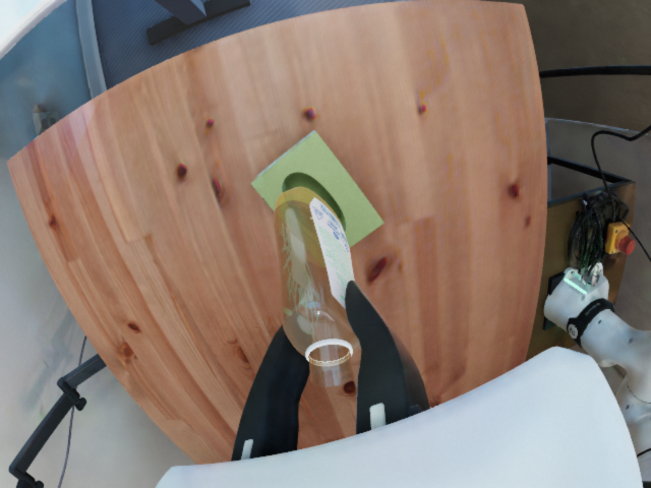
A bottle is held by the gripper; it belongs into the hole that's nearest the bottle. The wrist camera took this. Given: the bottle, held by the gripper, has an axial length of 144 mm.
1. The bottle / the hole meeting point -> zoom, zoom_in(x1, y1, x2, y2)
zoom_in(120, 70, 490, 440)
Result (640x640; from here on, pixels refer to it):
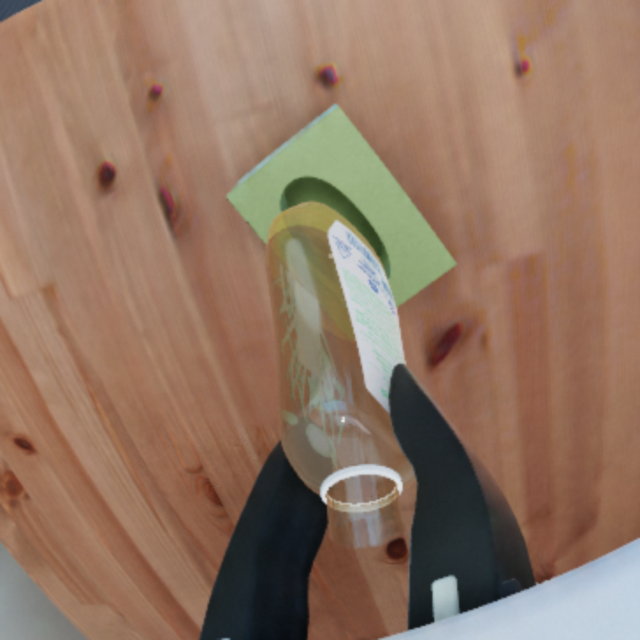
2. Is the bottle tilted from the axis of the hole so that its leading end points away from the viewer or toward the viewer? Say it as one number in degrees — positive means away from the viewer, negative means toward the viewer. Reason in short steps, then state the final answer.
Leading end at x=330, y=253
50 mm back along its center line: x=338, y=321
If it were straight, that would be at x=334, y=292
The difference has a component of 31.5 px away from the viewer
At about 2.29 px/mm, that's 31.5 / 2.29 = 13.8 mm
Its rear end leans asin(13.8 / 50) = 16° that way, so its leading end points toward the viewer
So: -16
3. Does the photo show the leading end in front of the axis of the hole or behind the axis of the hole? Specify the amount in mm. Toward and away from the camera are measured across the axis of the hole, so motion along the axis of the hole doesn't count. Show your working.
Leading end at x=330, y=253, hole at x=336, y=238
Gap along the axis ≈ 30.8 mm
Pushed straight in, it lands at x=329, y=235
Its miss has a component of 3.2 px toward the viewer
Scale that way ≈ 1.79 px/mm
Offset = 3.2 / 1.79 = 1.8 mm
So: 1.8 mm in front
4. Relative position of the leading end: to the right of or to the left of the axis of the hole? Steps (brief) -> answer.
Leading end at x=330, y=253, hole at x=336, y=238
Gap along the axis ≈ 30.8 mm
Pushed straight in, it lands at x=329, y=235
Its miss has a component of 7.1 px to the left
Scale that way ≈ 1.87 px/mm
Offset = 7.1 / 1.87 = 3.8 mm
So: left
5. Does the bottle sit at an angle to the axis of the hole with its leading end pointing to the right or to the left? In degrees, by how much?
0°
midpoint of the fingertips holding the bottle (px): x=356, y=405
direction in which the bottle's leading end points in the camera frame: [-0.10, -0.62, 0.77]
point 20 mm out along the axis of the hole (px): x=338, y=249
